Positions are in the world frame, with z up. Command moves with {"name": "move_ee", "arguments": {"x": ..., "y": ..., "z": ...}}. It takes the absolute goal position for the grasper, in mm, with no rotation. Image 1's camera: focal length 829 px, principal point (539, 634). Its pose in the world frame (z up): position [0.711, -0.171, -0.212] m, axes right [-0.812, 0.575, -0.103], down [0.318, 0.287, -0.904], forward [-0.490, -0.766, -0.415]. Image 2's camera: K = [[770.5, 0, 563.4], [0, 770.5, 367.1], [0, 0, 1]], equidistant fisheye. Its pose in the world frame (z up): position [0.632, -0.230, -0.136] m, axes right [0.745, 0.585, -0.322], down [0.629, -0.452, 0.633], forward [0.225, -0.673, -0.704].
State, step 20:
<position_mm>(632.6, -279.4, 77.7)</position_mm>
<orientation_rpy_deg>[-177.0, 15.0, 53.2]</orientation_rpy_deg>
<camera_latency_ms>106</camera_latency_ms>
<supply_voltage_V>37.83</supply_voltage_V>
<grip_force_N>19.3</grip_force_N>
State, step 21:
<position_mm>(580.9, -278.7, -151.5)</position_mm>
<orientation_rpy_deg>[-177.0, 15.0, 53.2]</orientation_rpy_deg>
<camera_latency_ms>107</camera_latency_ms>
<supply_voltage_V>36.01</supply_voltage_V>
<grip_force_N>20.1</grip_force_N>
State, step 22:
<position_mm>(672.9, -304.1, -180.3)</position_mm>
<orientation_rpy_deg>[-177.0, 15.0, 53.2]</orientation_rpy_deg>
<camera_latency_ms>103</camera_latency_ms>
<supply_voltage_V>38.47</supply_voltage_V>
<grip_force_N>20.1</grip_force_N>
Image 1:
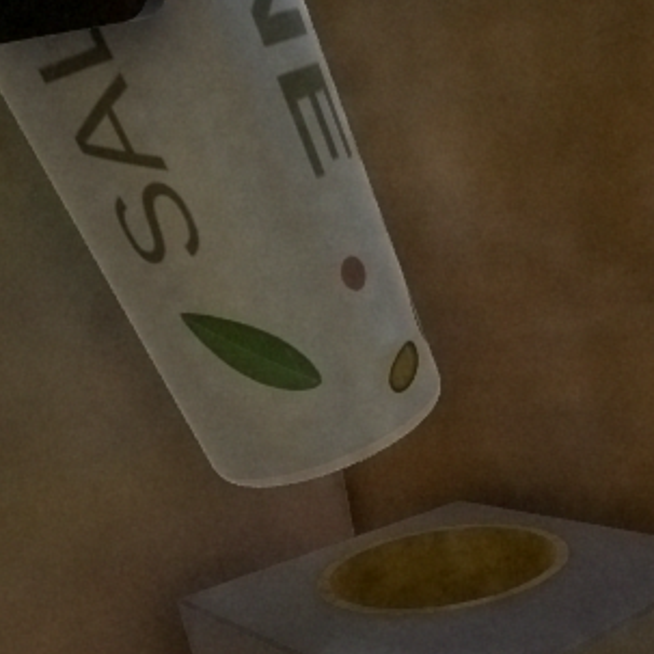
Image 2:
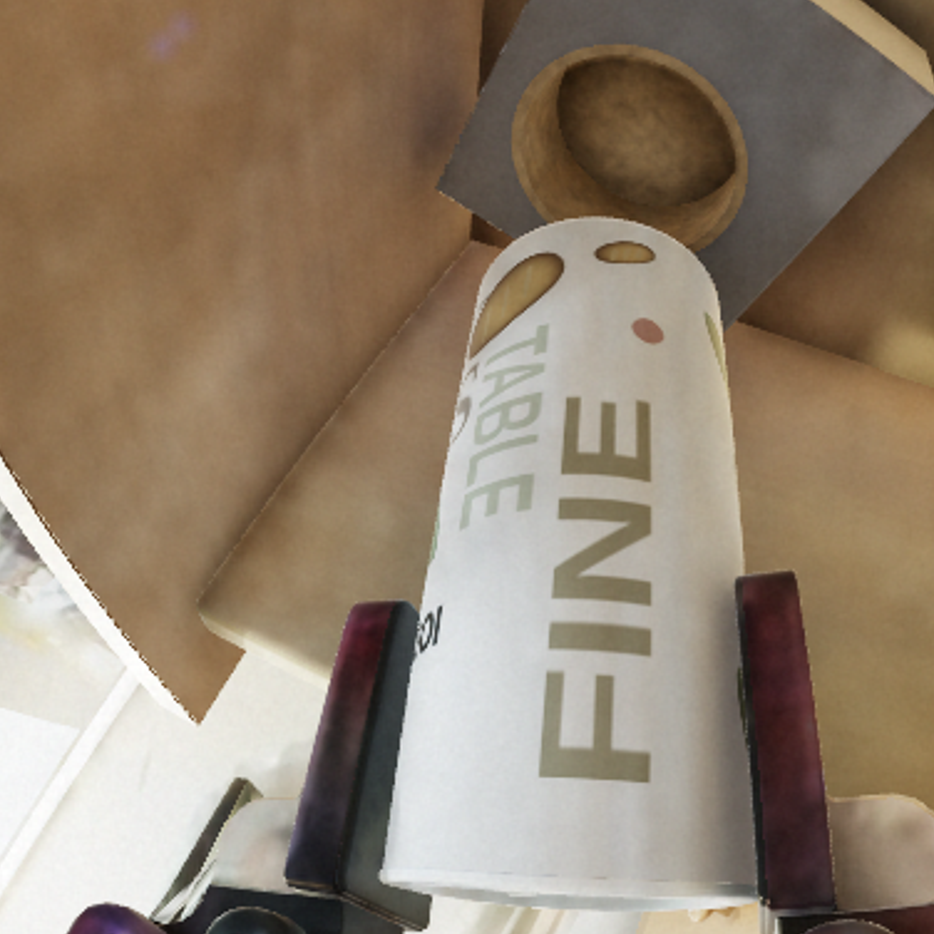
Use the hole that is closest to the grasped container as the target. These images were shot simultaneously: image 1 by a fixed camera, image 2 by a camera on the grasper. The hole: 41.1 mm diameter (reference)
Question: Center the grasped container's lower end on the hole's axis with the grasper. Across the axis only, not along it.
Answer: {"name": "move_ee", "arguments": {"x": 661.3, "y": -293.7, "z": -180.3}}
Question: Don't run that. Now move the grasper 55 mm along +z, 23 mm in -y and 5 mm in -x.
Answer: {"name": "move_ee", "arguments": {"x": 667.9, "y": -327.1, "z": -125.3}}
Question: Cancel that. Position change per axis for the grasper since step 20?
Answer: (40.3, -24.7, -258.0)
